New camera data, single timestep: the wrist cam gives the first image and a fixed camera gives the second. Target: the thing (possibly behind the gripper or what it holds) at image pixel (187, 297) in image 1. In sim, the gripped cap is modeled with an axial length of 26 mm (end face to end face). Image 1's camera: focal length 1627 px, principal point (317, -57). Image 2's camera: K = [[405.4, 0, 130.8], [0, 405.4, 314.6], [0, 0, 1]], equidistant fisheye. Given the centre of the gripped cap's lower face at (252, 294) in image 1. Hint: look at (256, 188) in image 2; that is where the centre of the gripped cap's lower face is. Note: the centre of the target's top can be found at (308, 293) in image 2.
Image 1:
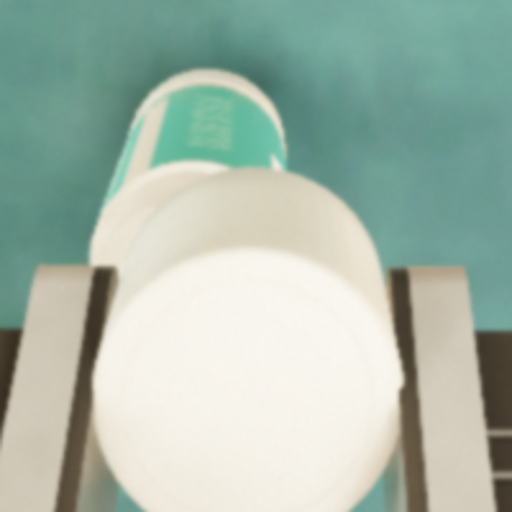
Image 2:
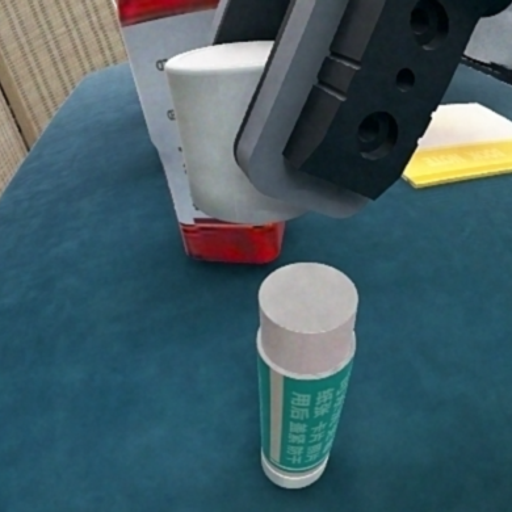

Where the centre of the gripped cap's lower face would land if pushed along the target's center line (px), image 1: (253, 232)
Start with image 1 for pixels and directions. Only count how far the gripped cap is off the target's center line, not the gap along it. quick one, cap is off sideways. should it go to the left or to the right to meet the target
to the left
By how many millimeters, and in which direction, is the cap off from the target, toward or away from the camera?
7.8 mm toward the camera
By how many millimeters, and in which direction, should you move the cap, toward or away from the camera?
7.8 mm away from the camera
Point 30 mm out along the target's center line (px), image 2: (305, 164)
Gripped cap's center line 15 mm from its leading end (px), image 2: (248, 113)
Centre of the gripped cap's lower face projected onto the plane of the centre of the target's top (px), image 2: (266, 281)
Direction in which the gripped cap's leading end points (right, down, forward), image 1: [-0.03, -0.12, 0.99]
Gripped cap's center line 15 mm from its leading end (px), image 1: (250, 352)
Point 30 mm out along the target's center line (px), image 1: (174, 392)
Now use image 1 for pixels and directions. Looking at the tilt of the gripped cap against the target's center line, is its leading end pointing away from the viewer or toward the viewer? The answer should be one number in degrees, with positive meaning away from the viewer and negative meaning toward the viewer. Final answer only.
-2.4
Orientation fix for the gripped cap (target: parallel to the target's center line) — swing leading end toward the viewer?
No
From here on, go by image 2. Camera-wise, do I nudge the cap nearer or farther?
nearer
